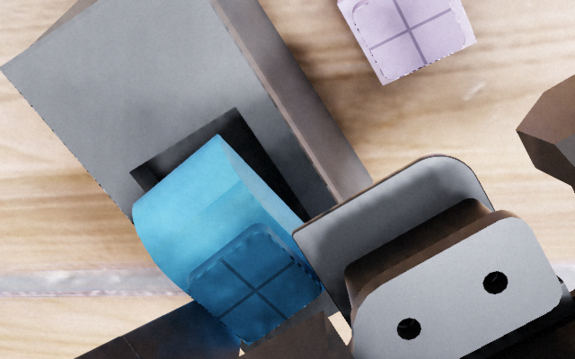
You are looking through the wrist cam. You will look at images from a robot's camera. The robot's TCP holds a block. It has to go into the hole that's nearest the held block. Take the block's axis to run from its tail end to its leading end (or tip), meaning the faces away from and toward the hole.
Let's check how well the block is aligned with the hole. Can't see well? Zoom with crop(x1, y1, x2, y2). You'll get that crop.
crop(60, 19, 400, 359)
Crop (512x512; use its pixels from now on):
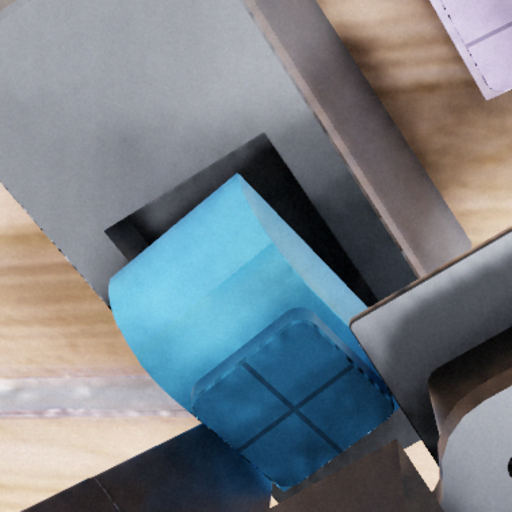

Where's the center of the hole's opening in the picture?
[259, 285]

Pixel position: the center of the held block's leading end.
[260, 310]

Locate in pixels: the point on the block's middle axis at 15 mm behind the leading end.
[262, 352]

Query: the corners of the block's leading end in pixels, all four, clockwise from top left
[109, 278], [237, 171], [398, 339], [279, 428]

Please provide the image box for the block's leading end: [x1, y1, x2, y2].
[109, 171, 398, 428]

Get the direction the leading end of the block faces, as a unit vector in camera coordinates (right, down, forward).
[-0.12, -0.42, 0.90]

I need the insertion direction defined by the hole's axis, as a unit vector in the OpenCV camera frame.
[-0.11, -0.42, 0.90]

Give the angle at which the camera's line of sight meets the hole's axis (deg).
27.7

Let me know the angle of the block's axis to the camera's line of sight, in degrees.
29.9

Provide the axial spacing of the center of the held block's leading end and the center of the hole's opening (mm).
4.6

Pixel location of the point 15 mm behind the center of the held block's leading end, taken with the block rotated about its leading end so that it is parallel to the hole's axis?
[261, 352]

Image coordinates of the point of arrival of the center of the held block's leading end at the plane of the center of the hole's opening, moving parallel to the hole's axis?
[259, 298]

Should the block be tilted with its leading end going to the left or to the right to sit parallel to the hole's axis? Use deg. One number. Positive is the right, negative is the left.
0.5

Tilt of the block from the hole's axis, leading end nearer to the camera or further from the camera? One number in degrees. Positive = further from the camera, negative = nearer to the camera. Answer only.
-0.5

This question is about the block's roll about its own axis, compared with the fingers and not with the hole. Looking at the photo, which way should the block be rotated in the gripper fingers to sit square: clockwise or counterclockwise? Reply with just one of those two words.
clockwise

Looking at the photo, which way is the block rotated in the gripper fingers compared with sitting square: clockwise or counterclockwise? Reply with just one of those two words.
counterclockwise

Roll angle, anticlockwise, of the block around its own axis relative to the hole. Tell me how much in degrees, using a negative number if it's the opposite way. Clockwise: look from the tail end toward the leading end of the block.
8.4

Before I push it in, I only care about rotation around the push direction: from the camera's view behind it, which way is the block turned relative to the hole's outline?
Counterclockwise

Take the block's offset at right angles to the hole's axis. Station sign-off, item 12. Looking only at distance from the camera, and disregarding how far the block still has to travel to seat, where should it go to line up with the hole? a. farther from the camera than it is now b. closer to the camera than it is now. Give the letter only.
b

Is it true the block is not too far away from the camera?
No
